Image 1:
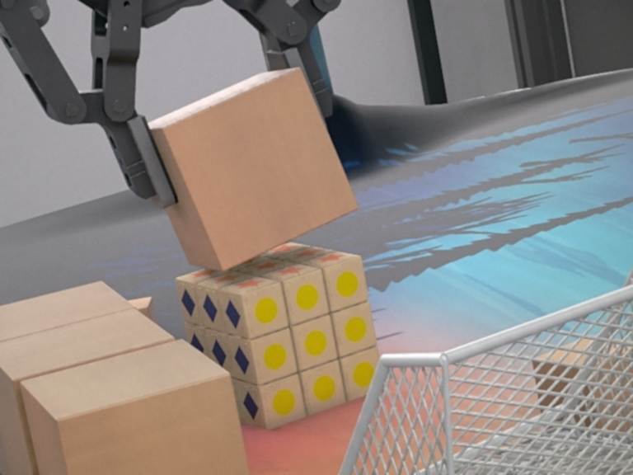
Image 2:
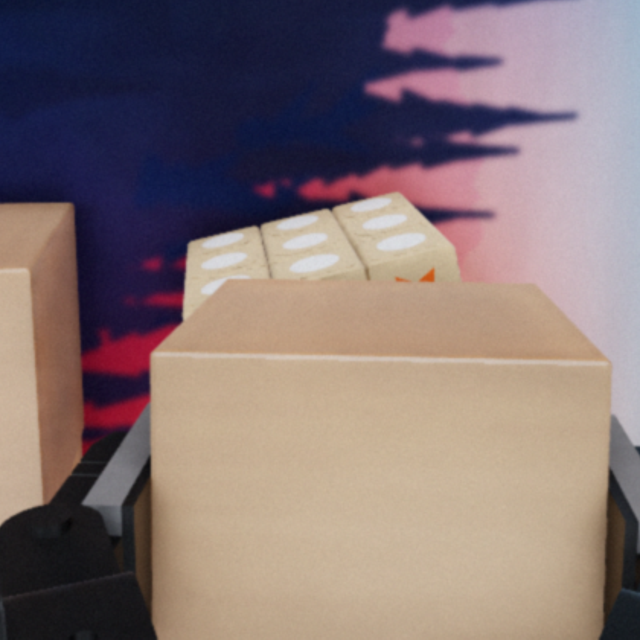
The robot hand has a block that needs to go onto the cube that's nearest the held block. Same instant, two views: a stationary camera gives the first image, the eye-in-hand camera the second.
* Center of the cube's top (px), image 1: (266, 265)
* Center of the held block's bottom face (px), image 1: (272, 237)
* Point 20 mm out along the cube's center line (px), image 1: (257, 217)
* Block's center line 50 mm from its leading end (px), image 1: (223, 121)
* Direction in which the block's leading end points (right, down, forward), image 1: [0.39, 0.91, 0.14]
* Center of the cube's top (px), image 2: (349, 405)
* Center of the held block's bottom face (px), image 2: (378, 432)
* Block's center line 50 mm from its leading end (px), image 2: (376, 546)
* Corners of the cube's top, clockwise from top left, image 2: (179, 313), (455, 243), (503, 489), (246, 560)
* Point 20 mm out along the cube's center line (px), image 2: (365, 450)
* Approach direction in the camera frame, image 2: [-0.14, -0.20, 0.97]
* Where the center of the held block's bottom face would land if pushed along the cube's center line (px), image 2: (369, 409)
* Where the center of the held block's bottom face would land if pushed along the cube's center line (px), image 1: (277, 263)
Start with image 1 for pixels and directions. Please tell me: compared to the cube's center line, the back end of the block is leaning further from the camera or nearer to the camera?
Further
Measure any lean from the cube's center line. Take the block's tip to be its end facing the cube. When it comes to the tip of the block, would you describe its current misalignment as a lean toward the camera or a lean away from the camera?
Toward
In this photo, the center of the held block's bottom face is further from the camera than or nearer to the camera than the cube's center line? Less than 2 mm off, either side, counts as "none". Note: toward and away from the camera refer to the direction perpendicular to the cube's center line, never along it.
none
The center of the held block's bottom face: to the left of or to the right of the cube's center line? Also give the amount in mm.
Right, 4.3 mm
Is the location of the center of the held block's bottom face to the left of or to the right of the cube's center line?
Right
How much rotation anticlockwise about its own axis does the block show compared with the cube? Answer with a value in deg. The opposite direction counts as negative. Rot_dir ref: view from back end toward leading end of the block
-13
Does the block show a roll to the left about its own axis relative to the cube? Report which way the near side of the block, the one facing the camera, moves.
Yes
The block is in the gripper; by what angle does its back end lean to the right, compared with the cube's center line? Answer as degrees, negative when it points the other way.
-12
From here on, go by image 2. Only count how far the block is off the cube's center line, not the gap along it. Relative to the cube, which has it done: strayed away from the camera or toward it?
away
